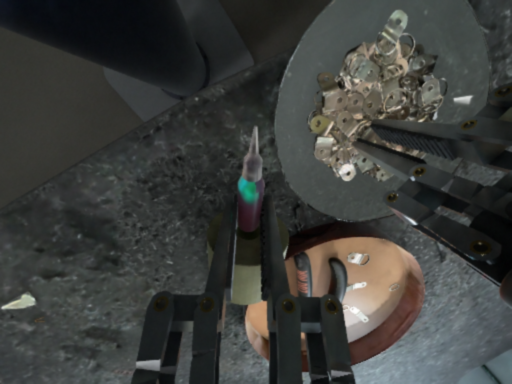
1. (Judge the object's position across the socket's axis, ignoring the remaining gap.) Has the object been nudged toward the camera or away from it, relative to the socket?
Away from it
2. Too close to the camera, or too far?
Too far.
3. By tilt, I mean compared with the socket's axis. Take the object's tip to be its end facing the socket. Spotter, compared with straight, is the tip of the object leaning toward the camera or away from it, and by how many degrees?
Away from the camera, 13°
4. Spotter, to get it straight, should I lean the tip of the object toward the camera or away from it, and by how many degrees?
Toward the camera, 13°
